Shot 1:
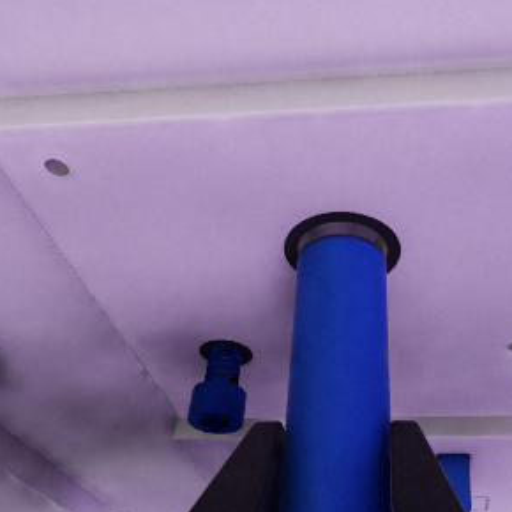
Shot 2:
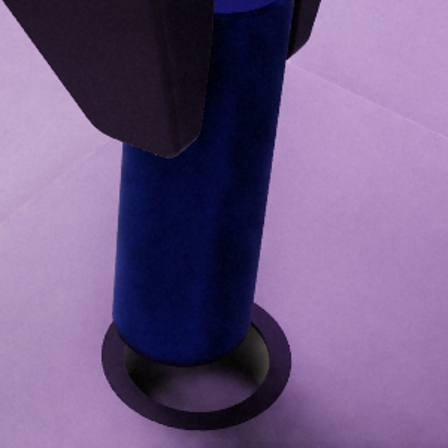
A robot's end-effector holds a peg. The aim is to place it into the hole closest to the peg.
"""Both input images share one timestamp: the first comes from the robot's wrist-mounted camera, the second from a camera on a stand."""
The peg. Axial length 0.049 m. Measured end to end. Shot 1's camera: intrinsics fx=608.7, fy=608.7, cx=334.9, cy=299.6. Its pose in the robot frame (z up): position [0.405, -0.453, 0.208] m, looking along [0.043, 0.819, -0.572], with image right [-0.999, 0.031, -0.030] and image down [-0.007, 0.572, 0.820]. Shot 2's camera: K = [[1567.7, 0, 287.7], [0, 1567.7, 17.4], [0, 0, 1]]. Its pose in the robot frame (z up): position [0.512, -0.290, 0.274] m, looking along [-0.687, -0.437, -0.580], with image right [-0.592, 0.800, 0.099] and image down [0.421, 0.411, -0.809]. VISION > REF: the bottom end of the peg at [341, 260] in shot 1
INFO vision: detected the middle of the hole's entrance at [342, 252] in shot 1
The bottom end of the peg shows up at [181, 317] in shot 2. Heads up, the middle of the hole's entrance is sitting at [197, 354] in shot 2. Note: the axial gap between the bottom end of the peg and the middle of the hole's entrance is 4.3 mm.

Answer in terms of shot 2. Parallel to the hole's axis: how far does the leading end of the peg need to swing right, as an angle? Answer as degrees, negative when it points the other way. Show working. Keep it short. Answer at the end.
Leading end at [181, 317]
20 mm back along its center line: [194, 189]
If it were straight, that would be at [192, 189]
The difference has a component of 1.8 px right
At about 9.18 px/mm, that's 1.8 / 9.18 = 0.2 mm
Its back end leans asin(0.2 / 20) = 1° that way, so its leading end points left
Final answer: 1
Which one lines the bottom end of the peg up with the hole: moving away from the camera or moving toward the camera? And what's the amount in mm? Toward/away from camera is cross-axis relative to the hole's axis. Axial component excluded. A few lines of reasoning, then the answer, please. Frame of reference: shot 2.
Shot 2: leading end at [181, 317], hole at [197, 354]
Shot 1: leading end at [341, 260], hole at [342, 252]
Let g be the gap along the axis, d the offset away from shot 2's camera, and s the offset to the right in shot 2
s ≈ -2.2 mm
In shot 2 it looks 4.1 mm out along the axis: 0.67 g + 0.74 d + 0.01 s = 4.1
In shot 1 it looks 1.5 mm out along the axis: 0.77 g - 0.39 d + 0.5 s = 1.5
Solving: g = 4.2 mm, d = 1.7 mm
Final answer: toward, 1.7 mm
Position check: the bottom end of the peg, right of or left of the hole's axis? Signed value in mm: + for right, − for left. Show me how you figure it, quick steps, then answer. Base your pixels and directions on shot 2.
Leading end at [181, 317], hole at [197, 354]
Gap along the axis ≈ 4.3 mm
Pushed straight in, it lands at [179, 342]
Its miss has a component of 18.7 px left
Scale that way ≈ 8.51 px/mm
Offset = 18.7 / 8.51 = 2.2 mm
Final answer: -2.2
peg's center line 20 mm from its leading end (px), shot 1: [339, 356]
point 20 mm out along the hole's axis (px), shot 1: [339, 342]
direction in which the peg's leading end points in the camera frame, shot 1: [0.02, -0.82, 0.57]
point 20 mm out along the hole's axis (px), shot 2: [208, 229]
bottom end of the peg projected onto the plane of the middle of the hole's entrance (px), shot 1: [342, 242]
